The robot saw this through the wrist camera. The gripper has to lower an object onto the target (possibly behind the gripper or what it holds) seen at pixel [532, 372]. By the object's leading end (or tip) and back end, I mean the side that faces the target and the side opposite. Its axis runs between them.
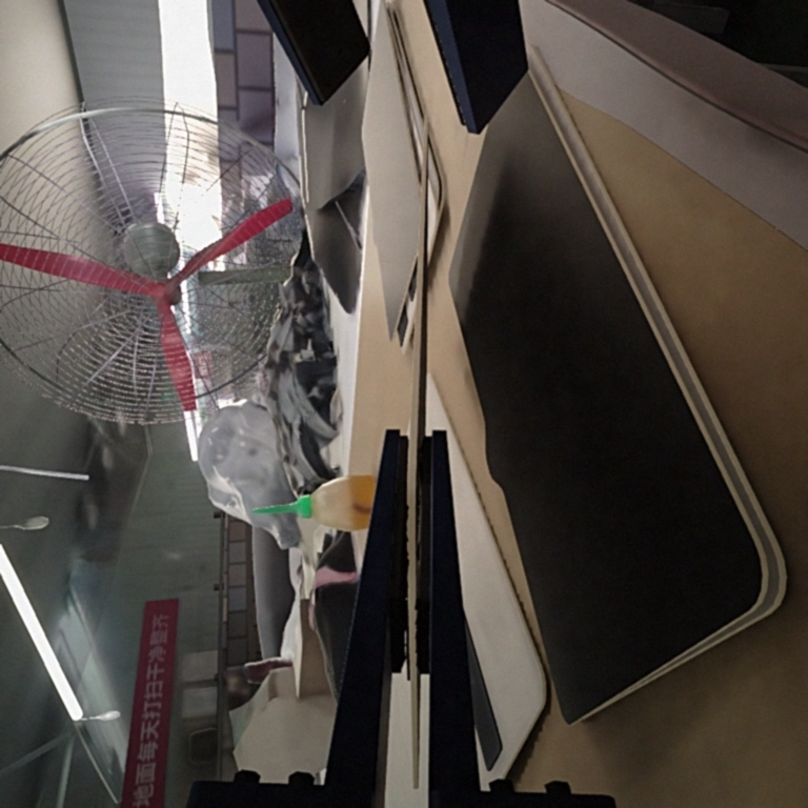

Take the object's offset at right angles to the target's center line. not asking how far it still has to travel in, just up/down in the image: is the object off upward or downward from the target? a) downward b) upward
a
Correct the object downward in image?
No
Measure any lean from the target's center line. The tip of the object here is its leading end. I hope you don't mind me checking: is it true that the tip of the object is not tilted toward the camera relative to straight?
No
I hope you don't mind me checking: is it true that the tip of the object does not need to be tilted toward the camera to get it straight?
Yes
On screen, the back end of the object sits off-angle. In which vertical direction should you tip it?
Down
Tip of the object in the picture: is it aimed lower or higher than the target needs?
lower
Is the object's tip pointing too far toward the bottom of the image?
Yes
